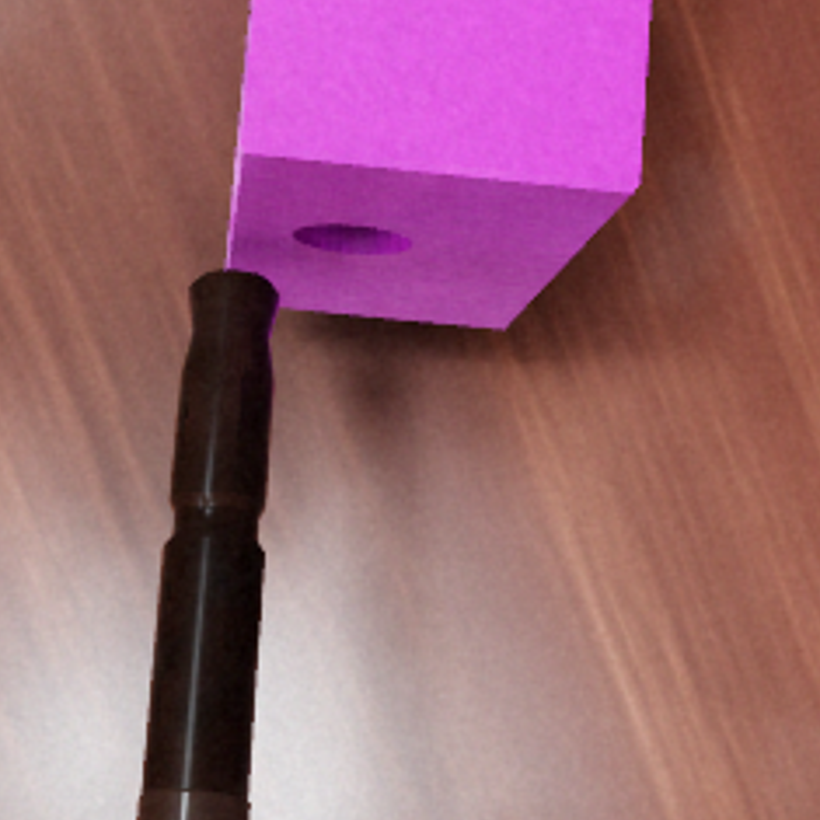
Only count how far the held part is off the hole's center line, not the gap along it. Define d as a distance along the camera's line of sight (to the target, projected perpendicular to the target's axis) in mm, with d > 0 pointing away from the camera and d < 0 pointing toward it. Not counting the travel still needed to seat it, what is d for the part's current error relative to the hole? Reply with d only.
6.5
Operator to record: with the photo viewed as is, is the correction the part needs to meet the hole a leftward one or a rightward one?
Rightward
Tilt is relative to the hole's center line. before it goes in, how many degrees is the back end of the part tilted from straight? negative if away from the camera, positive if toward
+11°
